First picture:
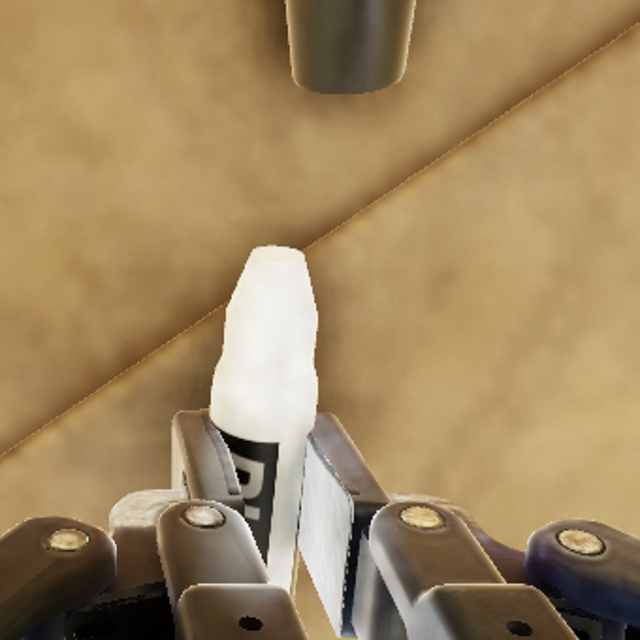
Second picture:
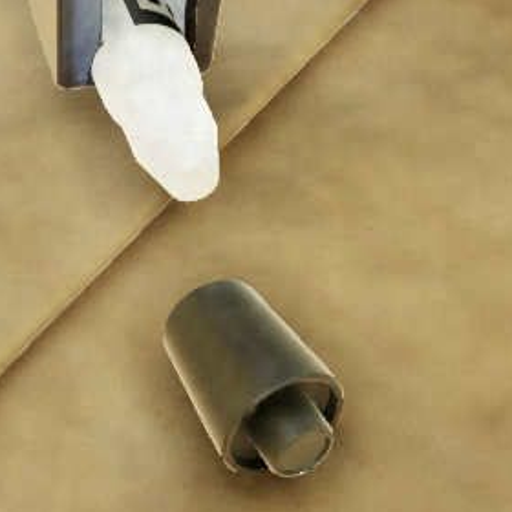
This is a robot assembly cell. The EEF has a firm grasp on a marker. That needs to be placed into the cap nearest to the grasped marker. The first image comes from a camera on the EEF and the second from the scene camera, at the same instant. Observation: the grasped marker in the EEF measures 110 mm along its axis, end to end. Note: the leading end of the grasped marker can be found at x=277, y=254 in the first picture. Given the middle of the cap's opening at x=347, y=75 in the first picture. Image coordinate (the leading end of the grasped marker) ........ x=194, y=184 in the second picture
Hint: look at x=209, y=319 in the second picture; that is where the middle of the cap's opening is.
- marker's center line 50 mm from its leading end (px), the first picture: x=251, y=524
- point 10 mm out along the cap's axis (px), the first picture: x=345, y=142
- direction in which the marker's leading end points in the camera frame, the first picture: [0.02, -0.92, -0.40]
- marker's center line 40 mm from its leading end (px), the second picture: x=122, y=20
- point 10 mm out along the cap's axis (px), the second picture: x=179, y=276
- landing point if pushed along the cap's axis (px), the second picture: x=273, y=286
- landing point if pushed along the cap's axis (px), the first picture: x=276, y=89
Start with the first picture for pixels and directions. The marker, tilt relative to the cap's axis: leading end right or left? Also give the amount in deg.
right, 5°
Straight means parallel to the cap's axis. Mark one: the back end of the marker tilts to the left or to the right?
left
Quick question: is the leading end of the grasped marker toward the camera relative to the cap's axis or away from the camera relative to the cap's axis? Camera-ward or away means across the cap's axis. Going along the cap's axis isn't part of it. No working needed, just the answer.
toward
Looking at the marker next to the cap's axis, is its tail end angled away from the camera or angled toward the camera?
toward
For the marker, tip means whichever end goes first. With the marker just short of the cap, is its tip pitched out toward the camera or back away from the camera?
Back away from the camera
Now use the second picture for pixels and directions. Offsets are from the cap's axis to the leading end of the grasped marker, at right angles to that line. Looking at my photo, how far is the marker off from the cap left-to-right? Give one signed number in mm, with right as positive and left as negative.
+10.5 mm
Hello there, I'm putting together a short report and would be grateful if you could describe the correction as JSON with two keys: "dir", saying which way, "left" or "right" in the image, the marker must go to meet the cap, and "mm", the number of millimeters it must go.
{"dir": "left", "mm": 10.5}
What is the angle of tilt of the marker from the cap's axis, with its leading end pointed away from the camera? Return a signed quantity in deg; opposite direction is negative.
5
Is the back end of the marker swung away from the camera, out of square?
No
